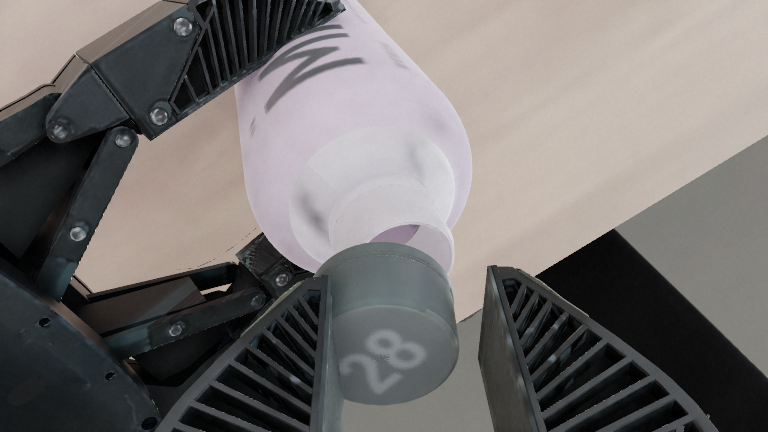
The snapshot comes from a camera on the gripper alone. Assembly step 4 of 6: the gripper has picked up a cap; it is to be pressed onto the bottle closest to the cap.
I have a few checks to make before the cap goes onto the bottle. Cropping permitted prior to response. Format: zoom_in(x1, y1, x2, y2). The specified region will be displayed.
zoom_in(300, 150, 540, 390)
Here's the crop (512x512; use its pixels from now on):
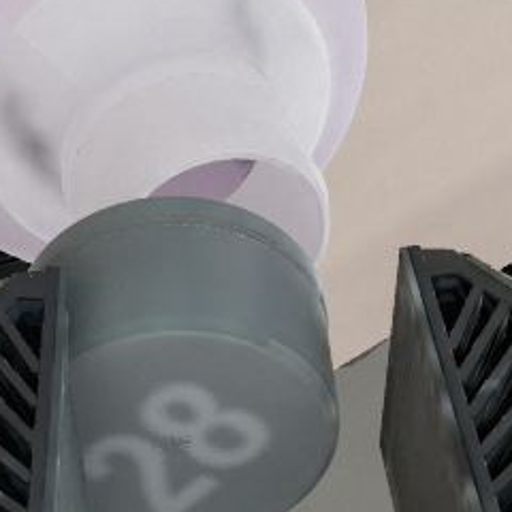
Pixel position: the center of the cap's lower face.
[171, 314]
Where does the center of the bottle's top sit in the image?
[219, 248]
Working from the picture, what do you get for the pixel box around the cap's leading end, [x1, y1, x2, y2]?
[18, 192, 324, 420]
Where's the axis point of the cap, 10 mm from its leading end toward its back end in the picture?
[174, 387]
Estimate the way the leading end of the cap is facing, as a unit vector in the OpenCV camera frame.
[-0.03, -0.57, 0.82]
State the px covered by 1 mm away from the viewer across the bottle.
7.4
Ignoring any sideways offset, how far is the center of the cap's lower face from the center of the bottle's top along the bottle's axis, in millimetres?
3.9 mm
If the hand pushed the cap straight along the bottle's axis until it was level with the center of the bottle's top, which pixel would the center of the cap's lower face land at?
[162, 289]
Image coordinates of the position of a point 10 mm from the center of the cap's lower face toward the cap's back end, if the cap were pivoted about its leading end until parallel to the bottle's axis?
[197, 384]
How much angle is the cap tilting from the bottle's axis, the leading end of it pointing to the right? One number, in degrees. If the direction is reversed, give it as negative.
+12.4
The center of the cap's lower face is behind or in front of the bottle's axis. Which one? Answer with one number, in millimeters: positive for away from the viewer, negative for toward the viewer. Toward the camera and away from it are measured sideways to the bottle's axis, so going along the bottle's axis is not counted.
+2.3
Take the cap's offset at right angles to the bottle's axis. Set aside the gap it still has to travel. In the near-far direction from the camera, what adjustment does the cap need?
Move it nearer the camera.
